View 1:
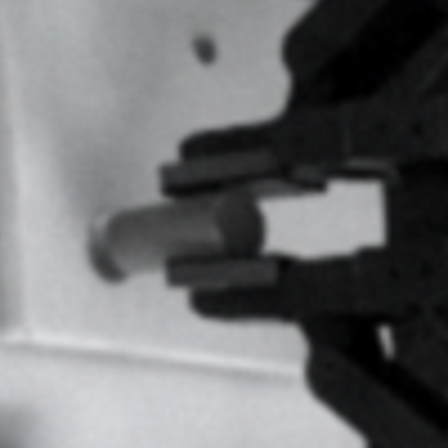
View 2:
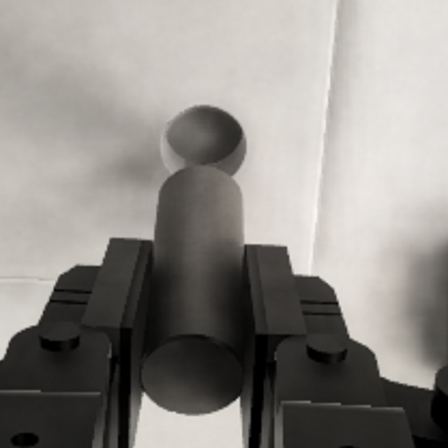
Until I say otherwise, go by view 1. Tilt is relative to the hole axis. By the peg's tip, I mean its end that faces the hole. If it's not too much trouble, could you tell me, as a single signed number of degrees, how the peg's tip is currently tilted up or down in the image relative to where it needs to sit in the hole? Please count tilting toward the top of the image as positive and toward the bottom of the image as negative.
-2°
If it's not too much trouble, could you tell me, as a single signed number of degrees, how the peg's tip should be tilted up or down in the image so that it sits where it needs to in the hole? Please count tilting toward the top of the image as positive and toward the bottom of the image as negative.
+2°
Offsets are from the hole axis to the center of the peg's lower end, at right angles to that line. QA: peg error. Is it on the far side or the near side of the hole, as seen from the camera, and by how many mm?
Near side, 6.0 mm
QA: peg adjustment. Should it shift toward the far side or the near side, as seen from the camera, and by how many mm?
Far side, 6.0 mm
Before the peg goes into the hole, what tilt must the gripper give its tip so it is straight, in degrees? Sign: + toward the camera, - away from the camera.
+10°
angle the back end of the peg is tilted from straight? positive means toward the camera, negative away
+10°
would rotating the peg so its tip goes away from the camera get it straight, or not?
no
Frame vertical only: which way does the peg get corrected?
Toward the bottom
